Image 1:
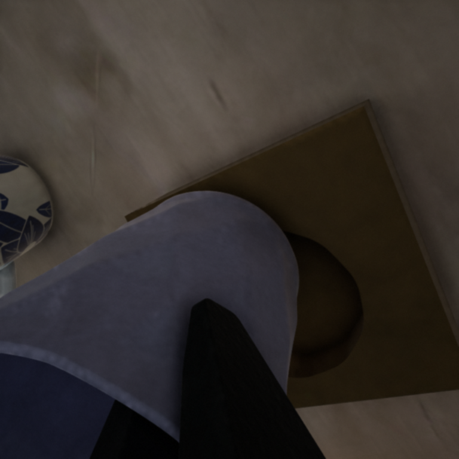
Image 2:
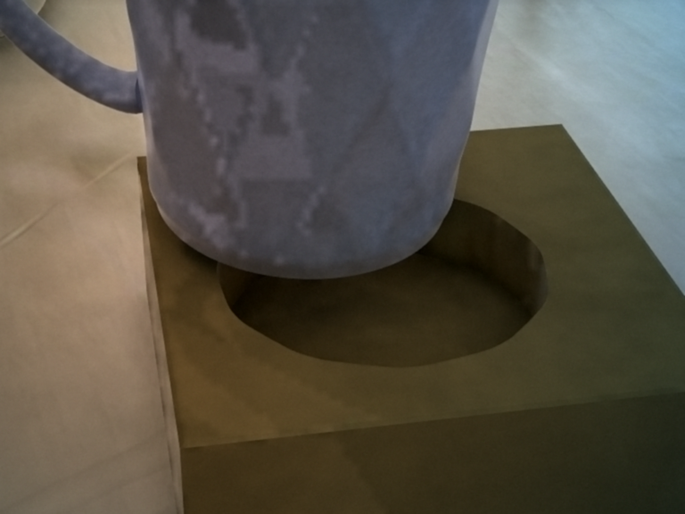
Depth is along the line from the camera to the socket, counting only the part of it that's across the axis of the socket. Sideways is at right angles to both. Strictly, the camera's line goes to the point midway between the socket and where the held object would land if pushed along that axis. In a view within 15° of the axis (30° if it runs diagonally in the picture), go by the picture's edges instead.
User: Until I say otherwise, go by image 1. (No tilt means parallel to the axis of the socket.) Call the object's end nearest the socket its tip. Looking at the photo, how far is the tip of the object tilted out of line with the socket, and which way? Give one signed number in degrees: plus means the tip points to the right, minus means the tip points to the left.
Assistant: -5°

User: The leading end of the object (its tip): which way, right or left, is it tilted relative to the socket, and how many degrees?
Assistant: Left, 5°

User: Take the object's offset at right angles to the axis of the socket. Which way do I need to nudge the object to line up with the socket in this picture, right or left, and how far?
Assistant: Right, 30 mm

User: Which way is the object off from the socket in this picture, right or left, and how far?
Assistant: Left, 30 mm

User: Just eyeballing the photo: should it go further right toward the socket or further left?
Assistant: It should go further right.

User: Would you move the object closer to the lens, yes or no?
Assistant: No

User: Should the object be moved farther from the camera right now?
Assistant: Yes

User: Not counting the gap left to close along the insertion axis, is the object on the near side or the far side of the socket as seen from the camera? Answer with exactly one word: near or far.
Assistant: near
